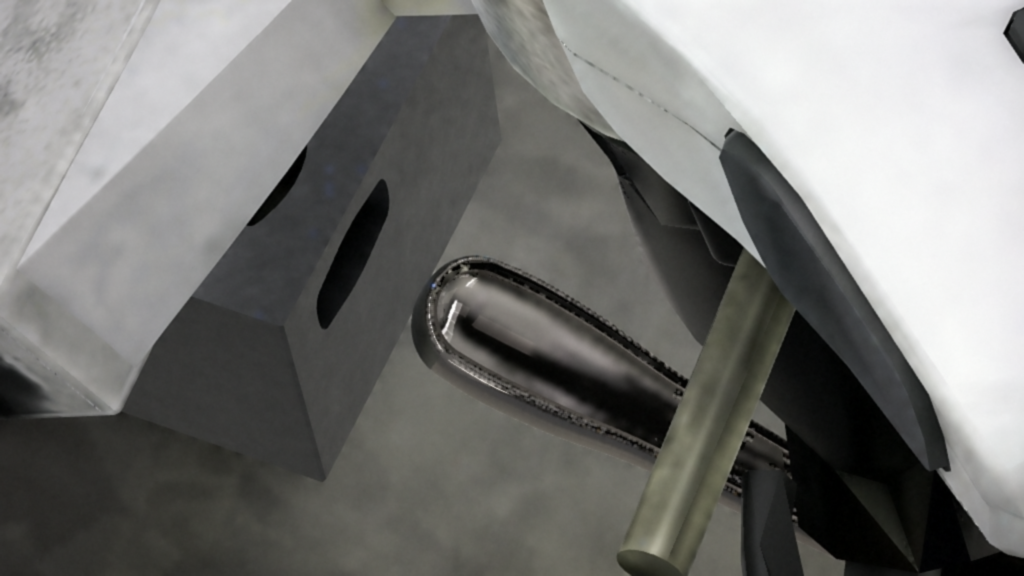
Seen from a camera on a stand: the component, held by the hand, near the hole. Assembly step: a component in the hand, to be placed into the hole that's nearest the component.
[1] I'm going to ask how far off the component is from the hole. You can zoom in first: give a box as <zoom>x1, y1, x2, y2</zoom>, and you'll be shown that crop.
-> <zoom>220, 26, 770, 576</zoom>
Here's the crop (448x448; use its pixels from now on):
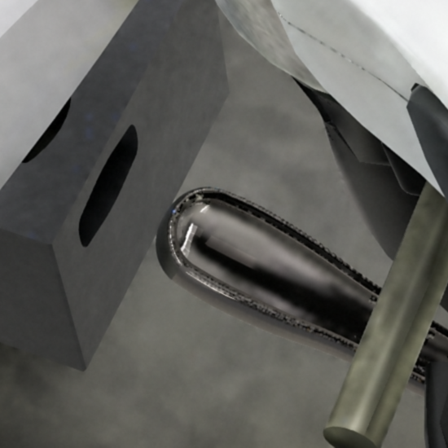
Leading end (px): (163, 216)
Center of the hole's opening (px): (108, 185)
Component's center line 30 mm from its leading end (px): (310, 295)
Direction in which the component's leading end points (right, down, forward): [-0.88, -0.47, -0.08]
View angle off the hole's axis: 71 degrees
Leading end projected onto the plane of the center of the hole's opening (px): (101, 196)

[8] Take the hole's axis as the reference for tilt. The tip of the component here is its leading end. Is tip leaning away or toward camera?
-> toward

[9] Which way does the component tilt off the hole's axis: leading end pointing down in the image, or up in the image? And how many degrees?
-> Up, 10 degrees

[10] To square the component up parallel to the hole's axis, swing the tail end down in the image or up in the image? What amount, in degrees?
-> Up, 10 degrees

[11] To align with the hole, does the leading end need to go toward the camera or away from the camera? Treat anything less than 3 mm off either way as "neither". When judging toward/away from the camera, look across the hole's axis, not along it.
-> neither

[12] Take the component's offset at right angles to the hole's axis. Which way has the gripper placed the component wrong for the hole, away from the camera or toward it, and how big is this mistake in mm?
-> Toward the camera, 1.9 mm.

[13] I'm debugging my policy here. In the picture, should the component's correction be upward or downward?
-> Upward

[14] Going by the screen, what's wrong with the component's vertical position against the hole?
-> It's low
